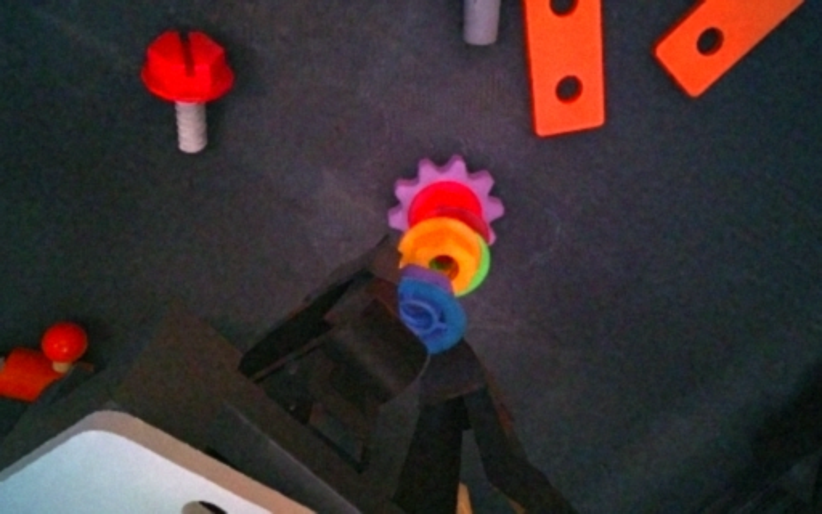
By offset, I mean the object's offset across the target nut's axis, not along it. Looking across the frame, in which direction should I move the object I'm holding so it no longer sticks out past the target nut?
To the right.
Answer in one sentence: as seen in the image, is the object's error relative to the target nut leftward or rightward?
Its error is leftward.
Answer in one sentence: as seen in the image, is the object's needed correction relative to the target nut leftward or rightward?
Its needed correction is rightward.
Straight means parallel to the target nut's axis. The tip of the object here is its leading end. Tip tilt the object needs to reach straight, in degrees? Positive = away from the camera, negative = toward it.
+9.0°
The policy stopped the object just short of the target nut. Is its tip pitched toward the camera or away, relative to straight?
Its tip is pitched toward the camera.
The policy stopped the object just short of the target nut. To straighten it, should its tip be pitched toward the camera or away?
Its tip should be pitched away from the camera.
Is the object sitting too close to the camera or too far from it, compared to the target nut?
Too close
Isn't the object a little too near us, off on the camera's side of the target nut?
Yes
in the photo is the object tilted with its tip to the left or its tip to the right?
right
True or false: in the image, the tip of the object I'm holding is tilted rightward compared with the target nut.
True
